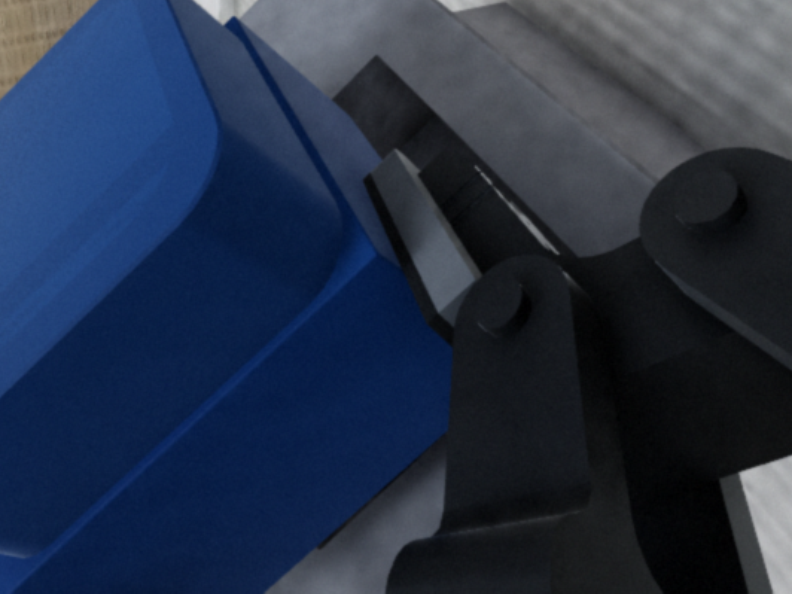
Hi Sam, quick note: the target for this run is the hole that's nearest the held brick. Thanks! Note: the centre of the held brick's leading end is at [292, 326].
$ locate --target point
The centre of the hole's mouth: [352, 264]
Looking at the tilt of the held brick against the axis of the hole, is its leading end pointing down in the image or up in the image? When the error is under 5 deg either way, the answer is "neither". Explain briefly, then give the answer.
Leading end at [292, 326]
50 mm back along its center line: [74, 208]
If it were straight, that would be at [84, 269]
The difference has a component of 52.6 px up in the image
At about 7.91 px/mm, that's 52.6 / 7.91 = 6.6 mm
Its back end leans asin(6.6 / 50) = 8° that way, so its leading end points down in the image
Final answer: down

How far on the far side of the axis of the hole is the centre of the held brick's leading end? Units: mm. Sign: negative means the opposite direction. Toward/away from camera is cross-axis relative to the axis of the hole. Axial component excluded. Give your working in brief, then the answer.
Leading end at [292, 326], hole at [352, 264]
Gap along the axis ≈ 7.8 mm
Pushed straight in, it lands at [315, 332]
Its miss has a component of 17.1 px farther from the camera
Scale that way ≈ 4.56 px/mm
Offset = 17.1 / 4.56 = 3.8 mm
Final answer: 3.8

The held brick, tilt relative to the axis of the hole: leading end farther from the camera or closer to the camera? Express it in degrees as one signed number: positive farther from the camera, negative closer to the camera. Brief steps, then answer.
Leading end at [292, 326]
50 mm back along its center line: [74, 208]
If it were straight, that would be at [84, 269]
The difference has a component of 40.5 px farther from the camera
At about 4.62 px/mm, that's 40.5 / 4.62 = 8.8 mm
Its back end leans asin(8.8 / 50) = 10° that way, so its leading end points closer to the camera
Final answer: -10

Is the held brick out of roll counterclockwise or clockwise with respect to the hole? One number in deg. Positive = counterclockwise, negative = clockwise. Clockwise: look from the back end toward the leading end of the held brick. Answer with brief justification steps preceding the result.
Across its leading end, its midline runs from [172, 439] to [418, 209]
Matched to the hole, that would run from [172, 442] to [417, 207]
So it's rolled about 1° clockwise
Final answer: -1
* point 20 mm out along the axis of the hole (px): [296, 239]
